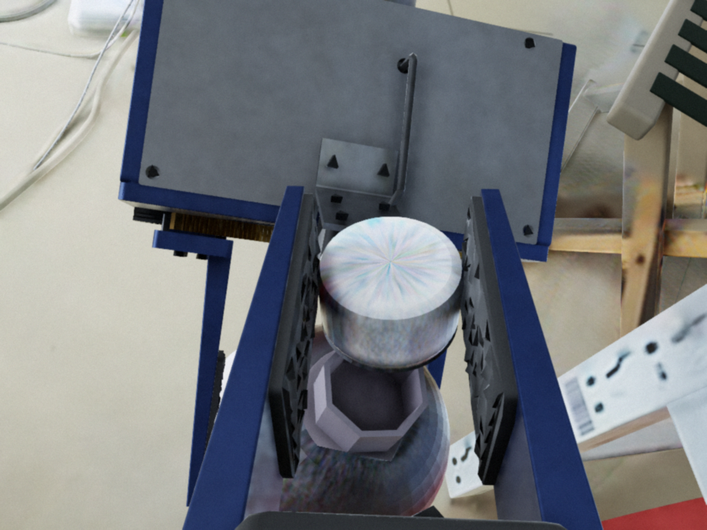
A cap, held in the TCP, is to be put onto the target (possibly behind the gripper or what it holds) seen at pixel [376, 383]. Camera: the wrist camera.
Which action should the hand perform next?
Swing the cap's back end 15.0° right and 13.5° down in the image, pivoting on its bottom. Move the cap 13.5 mm down in the image. Then push it straight on.
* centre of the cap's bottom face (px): (389,315)
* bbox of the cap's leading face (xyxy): [322, 266, 457, 372]
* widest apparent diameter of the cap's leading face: 136 px
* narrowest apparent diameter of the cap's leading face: 106 px
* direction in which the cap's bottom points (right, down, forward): [0.04, 0.69, 0.73]
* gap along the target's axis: 9.8 mm
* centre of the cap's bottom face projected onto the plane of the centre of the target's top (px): (378,332)
